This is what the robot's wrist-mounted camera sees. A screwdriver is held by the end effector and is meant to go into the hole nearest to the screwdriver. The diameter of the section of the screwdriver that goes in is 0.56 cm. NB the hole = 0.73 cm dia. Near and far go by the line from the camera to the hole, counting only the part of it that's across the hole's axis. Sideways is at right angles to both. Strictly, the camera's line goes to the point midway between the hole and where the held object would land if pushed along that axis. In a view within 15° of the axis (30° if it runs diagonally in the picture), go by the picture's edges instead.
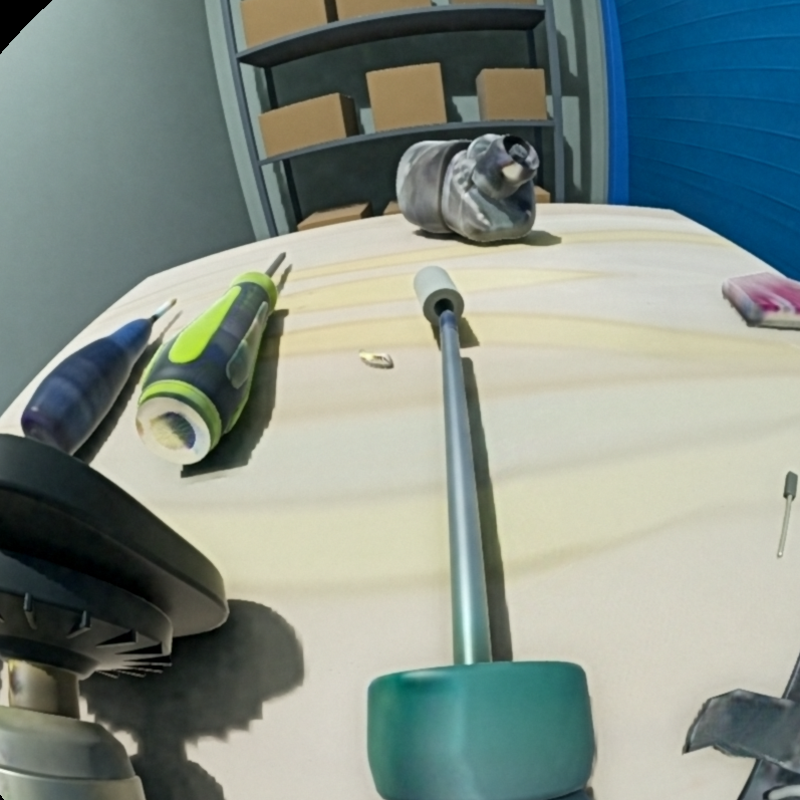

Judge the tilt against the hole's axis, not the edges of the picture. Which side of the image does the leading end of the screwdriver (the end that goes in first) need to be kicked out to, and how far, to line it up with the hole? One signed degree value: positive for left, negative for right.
8.9°
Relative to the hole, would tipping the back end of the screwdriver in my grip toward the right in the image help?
Yes
